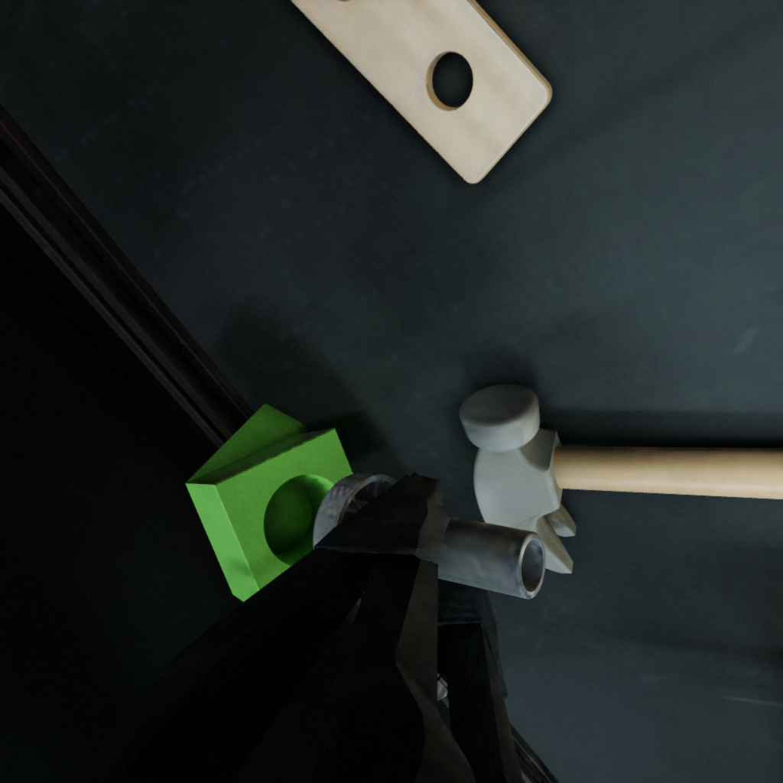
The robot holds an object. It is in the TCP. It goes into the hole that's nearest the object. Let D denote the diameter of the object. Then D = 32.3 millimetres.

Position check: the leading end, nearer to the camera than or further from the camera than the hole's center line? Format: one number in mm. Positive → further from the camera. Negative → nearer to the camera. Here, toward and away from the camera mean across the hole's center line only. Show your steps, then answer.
Leading end at (352, 527), hole at (307, 519)
Gap along the axis ≈ 48.8 mm
Pushed straight in, it lands at (288, 516)
Its miss has a component of 19.6 px nearer to the camera
Scale that way ≈ 2.42 px/mm
Offset = 19.6 / 2.42 = 8.1 mm
=> -8.1
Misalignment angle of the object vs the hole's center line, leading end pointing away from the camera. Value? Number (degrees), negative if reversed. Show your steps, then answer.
Leading end at (352, 527)
50 mm back along its center line: (508, 560)
If it were straight, that would be at (472, 548)
The difference has a component of 42.9 px further from the camera
At about 3.3 px/mm, that's 42.9 / 3.3 = 13.0 mm
Its tail end leans asin(13.0 / 50) = 15° that way, so its leading end points nearer to the camera
=> -15
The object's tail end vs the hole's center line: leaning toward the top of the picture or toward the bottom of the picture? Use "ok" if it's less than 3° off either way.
ok
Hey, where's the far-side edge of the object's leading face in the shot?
(387, 533)
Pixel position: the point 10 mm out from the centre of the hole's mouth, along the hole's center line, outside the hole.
(318, 521)
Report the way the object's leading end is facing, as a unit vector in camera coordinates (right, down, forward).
[-0.75, 0.04, 0.66]
